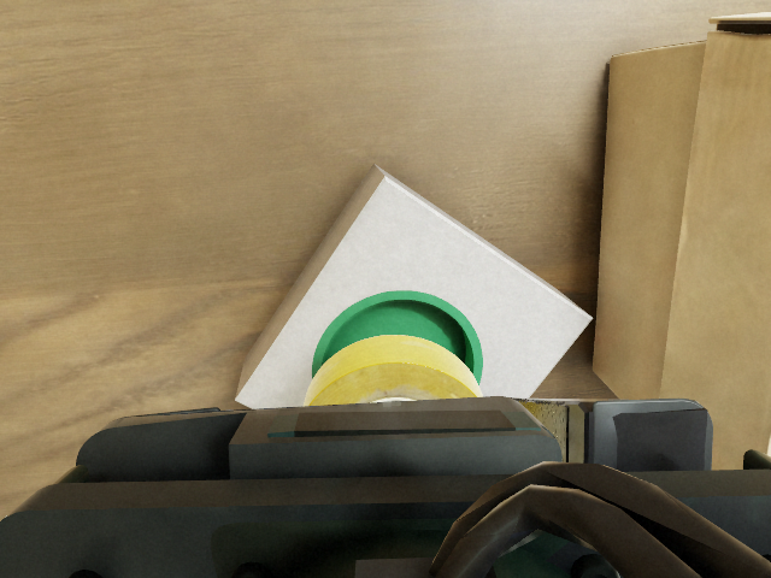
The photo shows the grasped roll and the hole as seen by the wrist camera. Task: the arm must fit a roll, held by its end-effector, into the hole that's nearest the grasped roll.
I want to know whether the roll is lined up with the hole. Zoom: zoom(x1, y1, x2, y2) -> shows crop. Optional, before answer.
zoom(200, 200, 510, 510)
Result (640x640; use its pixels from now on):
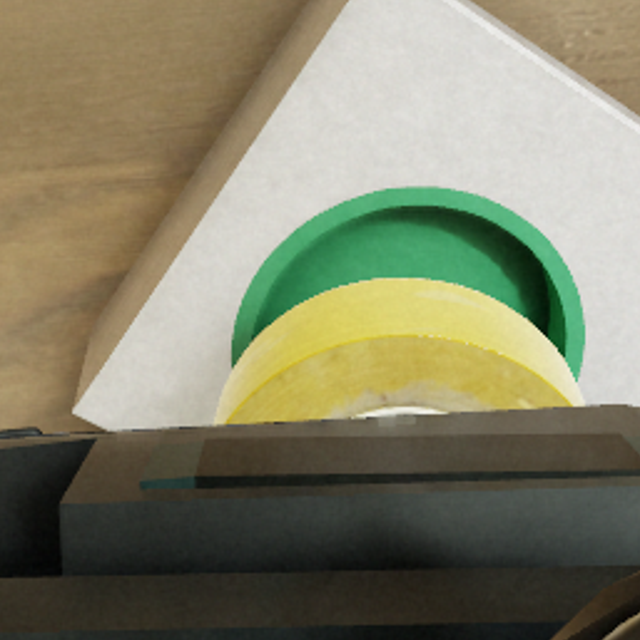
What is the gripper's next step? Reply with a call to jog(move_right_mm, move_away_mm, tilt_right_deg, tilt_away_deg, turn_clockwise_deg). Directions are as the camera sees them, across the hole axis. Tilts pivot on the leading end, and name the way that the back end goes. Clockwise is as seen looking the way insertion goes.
jog(5.8, 4.1, 6, 3, 0)
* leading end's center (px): [401, 447]
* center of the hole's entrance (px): [411, 352]
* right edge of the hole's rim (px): [563, 307]
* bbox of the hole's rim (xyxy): [251, 205, 565, 488]
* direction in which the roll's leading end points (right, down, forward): [-0.01, -0.31, 0.95]
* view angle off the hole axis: 28°
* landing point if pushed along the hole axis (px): [373, 342]
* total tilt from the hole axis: 7°
